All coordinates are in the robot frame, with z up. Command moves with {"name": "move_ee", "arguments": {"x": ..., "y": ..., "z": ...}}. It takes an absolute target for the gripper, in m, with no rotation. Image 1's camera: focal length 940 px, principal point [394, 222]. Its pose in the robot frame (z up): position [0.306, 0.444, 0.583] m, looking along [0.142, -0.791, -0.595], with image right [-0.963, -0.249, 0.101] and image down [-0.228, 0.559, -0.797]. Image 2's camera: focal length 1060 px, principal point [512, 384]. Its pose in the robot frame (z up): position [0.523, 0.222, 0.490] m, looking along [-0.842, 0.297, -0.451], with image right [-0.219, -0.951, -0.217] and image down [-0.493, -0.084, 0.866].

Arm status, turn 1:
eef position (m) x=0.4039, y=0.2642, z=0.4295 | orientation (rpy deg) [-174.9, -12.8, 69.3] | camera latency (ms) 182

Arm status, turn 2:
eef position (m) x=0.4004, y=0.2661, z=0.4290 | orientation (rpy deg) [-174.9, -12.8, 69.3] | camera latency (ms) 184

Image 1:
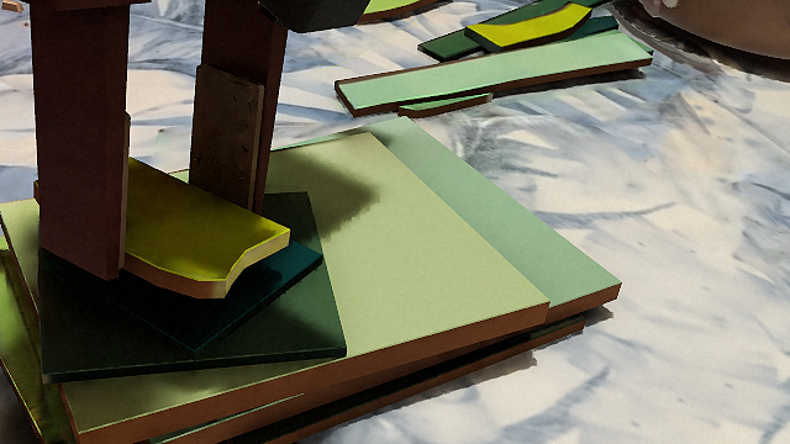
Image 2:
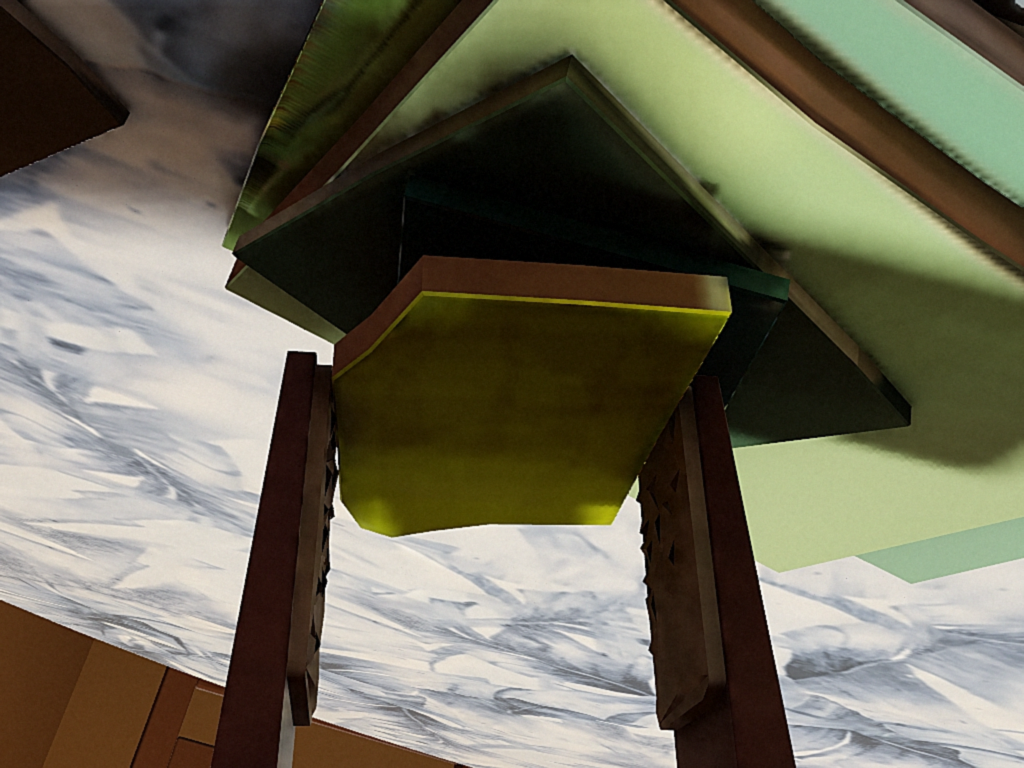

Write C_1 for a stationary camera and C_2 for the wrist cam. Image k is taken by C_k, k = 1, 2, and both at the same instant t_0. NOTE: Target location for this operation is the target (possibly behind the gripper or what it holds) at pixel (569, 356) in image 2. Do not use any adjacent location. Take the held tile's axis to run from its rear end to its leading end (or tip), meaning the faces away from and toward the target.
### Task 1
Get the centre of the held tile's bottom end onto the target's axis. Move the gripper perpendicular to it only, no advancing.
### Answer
{"name": "move_ee", "arguments": {"x": 0.3961, "y": 0.2590, "z": 0.4290}}
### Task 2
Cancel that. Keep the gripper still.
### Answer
{"name": "move_ee", "arguments": {"x": 0.4004, "y": 0.2661, "z": 0.4290}}
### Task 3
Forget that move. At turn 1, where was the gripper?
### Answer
x=0.4039, y=0.2642, z=0.4295
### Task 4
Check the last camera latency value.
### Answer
184 ms
